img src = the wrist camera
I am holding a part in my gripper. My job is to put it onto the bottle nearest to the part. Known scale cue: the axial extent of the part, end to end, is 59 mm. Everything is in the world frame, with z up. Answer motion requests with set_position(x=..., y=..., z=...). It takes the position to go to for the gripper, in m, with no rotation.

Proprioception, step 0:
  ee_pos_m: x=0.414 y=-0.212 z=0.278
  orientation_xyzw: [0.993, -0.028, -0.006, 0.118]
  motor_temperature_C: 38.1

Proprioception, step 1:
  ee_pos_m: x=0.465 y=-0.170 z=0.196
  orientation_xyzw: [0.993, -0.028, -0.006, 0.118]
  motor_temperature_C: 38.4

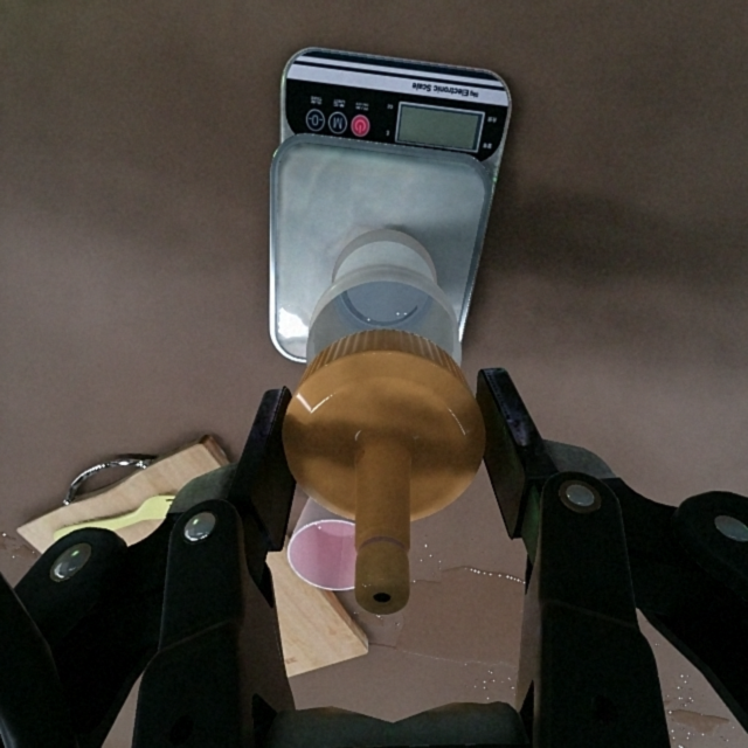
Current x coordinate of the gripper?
0.465

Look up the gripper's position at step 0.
x=0.414 y=-0.212 z=0.278

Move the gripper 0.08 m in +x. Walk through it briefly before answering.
Now at x=0.465 y=-0.170 z=0.196
Move by x=0.080 y=0.000 z=0.000
x: 0.465 + 0.080 = 0.545
y: -0.170 + 0.000 = -0.170
z: 0.196 + 0.000 = 0.196
Final answer: set_position(x=0.545, y=-0.170, z=0.196)
